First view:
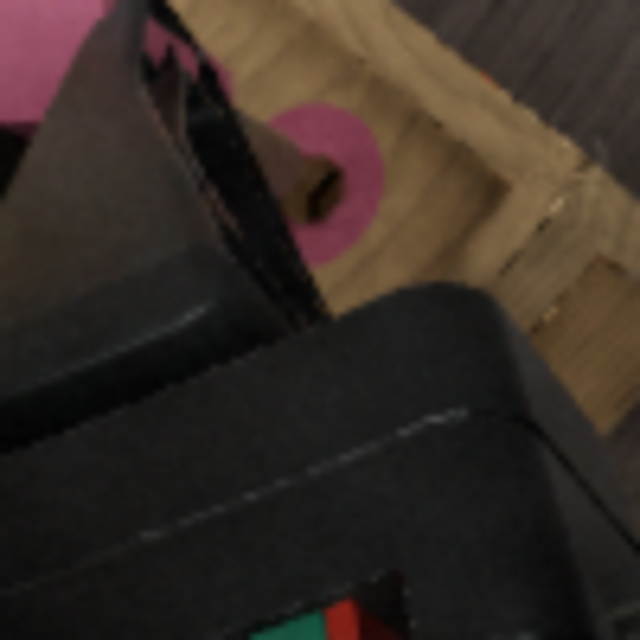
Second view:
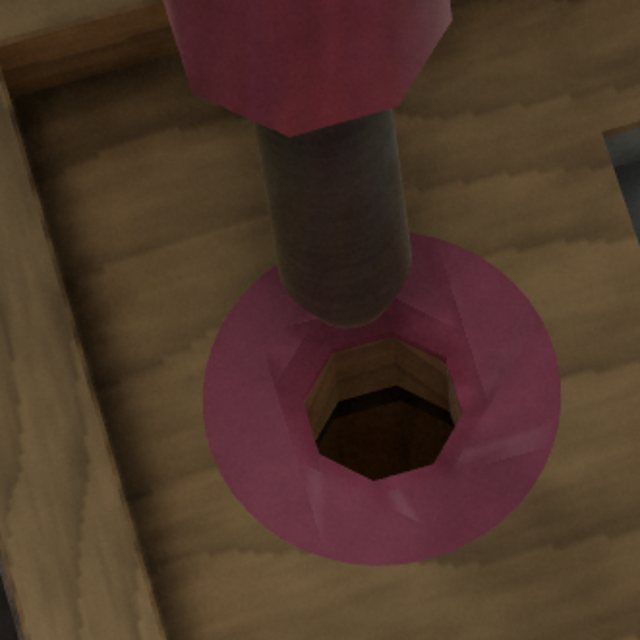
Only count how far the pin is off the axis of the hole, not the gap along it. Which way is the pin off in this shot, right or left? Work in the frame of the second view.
It's off to the left.

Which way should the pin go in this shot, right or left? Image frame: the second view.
It should go right.

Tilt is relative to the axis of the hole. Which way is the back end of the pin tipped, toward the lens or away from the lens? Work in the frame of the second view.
Away from the lens

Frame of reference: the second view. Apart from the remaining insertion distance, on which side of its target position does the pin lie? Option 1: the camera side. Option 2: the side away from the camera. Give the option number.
2
